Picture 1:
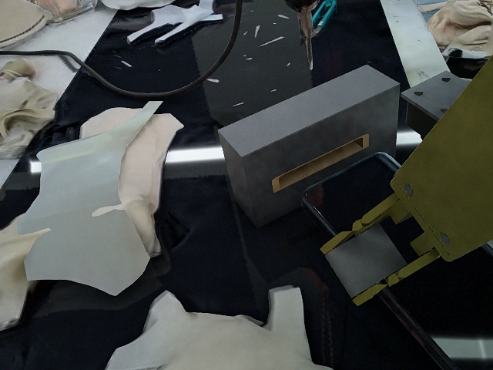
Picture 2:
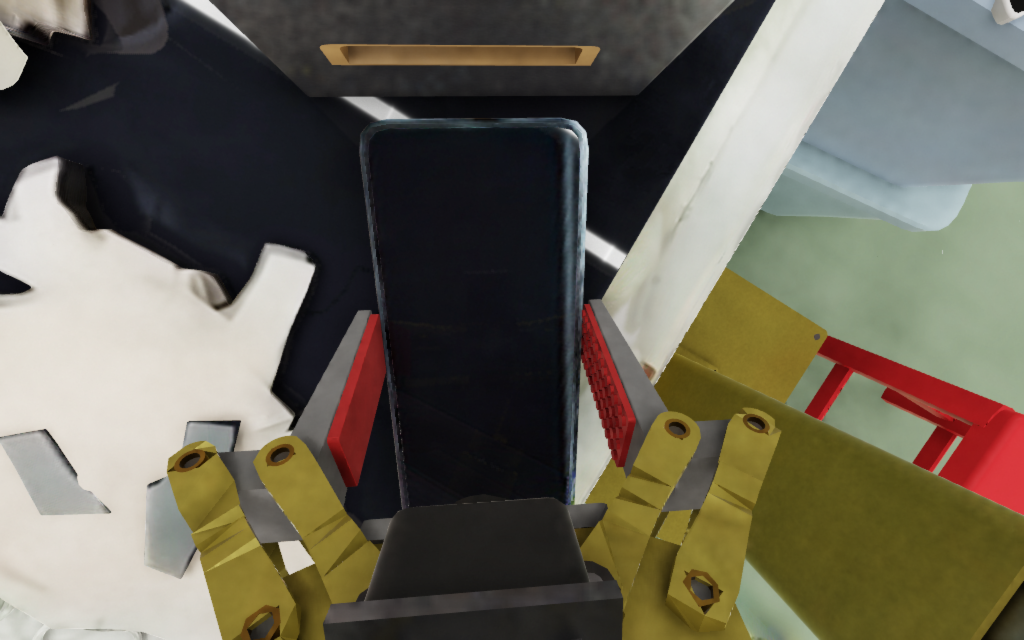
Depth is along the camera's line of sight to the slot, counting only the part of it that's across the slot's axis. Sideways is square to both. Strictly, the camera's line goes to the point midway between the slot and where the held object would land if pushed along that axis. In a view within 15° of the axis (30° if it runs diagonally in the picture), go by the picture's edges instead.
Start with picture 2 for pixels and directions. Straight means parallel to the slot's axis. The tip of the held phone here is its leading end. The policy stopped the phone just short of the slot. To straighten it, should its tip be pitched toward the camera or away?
Its tip should be pitched away from the camera.
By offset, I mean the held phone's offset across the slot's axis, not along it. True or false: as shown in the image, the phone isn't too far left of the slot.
True
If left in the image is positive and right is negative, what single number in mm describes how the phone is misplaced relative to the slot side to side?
-2.1 mm
